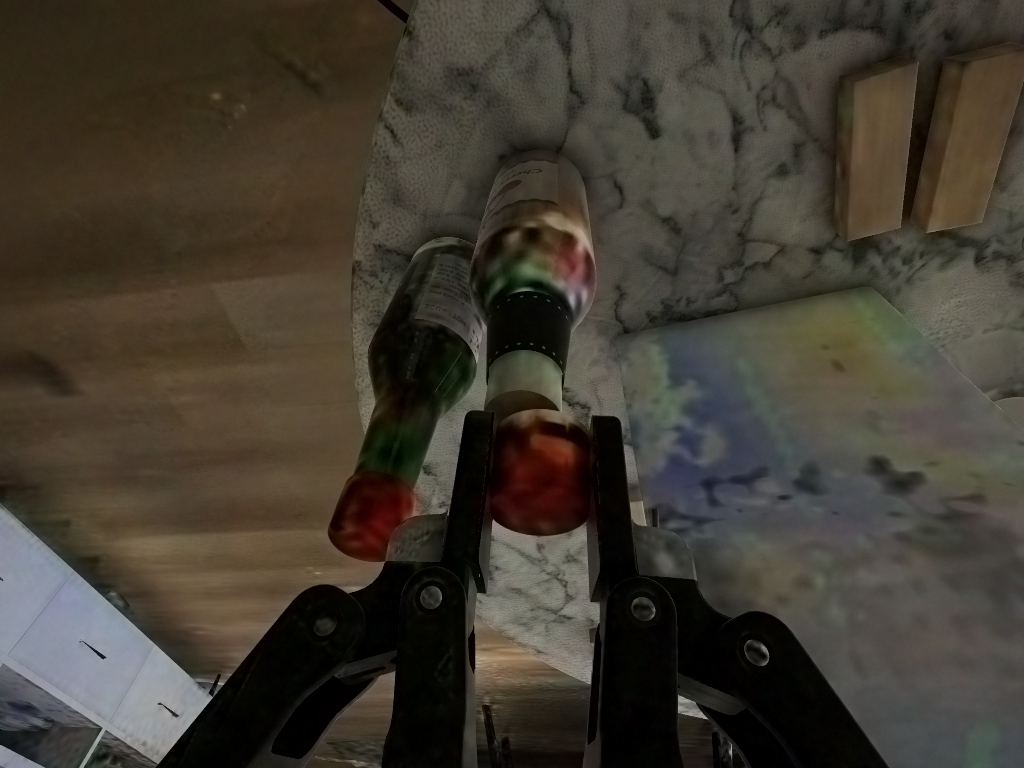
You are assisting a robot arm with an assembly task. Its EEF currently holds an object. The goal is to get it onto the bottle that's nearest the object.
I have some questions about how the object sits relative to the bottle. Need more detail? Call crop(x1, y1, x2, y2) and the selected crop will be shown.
crop(410, 340, 620, 550)
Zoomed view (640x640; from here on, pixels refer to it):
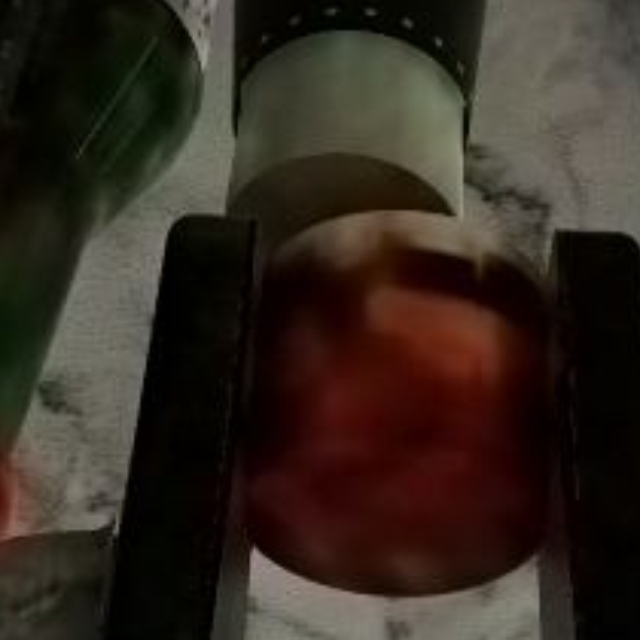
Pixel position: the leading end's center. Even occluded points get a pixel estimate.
[401, 310]
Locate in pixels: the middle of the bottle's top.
[341, 247]
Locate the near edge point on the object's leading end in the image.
[409, 208]
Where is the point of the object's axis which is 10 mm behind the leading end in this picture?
[397, 409]
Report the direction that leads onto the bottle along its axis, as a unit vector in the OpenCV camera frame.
[0.06, -0.62, 0.78]
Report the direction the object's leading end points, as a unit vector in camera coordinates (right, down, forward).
[0.08, -0.70, 0.71]
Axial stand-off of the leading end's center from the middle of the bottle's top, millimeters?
8 mm
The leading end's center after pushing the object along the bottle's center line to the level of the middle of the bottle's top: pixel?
[403, 246]
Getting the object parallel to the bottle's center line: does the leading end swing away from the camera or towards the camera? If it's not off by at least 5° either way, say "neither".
away
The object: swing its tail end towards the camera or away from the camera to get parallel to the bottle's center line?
towards
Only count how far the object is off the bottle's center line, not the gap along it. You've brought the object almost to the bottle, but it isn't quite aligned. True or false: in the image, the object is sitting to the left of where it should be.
False
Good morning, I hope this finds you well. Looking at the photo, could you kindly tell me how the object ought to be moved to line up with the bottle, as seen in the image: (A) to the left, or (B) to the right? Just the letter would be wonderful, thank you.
A
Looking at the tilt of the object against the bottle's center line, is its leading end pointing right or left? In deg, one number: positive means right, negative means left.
1
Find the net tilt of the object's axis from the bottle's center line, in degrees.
6
